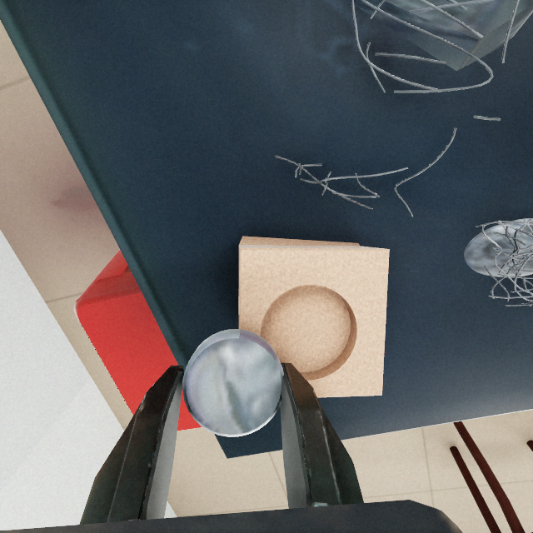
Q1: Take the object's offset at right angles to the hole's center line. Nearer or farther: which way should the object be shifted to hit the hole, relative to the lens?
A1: Nearer

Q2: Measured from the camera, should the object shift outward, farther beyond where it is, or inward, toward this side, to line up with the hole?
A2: Inward

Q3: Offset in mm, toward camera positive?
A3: -5.6 mm

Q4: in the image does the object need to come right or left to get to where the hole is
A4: right

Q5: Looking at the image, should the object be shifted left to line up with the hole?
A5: No

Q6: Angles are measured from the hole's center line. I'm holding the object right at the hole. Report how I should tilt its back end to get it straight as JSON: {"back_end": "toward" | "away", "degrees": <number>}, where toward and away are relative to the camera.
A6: {"back_end": "away", "degrees": 8}

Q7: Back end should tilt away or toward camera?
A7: away

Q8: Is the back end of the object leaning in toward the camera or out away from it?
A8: toward
